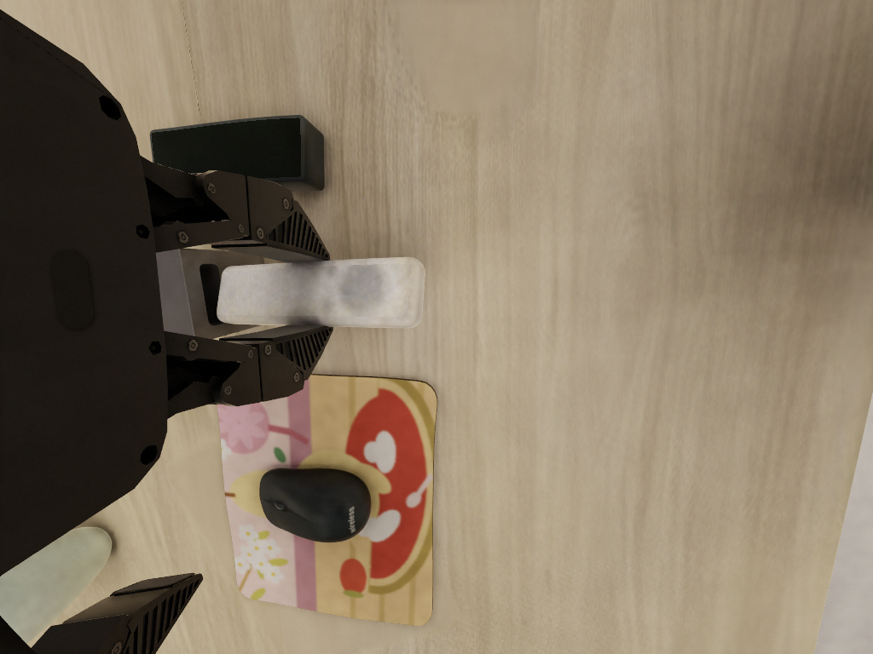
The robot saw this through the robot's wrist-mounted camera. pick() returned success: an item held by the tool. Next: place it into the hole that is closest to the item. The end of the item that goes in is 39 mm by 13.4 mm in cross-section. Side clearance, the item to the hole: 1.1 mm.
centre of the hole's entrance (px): (213, 294)
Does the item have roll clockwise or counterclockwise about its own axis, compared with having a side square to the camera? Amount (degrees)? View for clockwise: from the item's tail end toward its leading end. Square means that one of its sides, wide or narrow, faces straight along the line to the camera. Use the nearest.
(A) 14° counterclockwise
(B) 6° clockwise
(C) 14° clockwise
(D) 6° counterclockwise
C
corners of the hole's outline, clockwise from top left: (198, 263), (217, 263), (226, 322), (209, 326)
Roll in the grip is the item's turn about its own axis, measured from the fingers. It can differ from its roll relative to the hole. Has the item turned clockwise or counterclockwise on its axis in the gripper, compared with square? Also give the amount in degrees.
clockwise, 14°
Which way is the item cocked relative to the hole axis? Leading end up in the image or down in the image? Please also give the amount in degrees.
0°
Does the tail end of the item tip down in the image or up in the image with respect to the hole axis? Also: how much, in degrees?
0°
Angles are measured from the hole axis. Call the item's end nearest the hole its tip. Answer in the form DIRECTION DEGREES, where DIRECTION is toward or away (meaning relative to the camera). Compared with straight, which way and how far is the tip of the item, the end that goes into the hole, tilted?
away 12
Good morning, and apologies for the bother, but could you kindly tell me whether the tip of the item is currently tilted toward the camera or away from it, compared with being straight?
Away
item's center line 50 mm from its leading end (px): (282, 294)
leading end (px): (225, 295)
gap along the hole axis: 4.2 mm
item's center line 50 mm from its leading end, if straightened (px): (293, 293)
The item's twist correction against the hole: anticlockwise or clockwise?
The twist correction is anticlockwise.
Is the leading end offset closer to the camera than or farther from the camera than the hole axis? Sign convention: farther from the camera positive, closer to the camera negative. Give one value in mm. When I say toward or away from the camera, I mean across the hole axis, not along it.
5.4
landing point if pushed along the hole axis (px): (219, 295)
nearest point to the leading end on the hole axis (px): (219, 294)
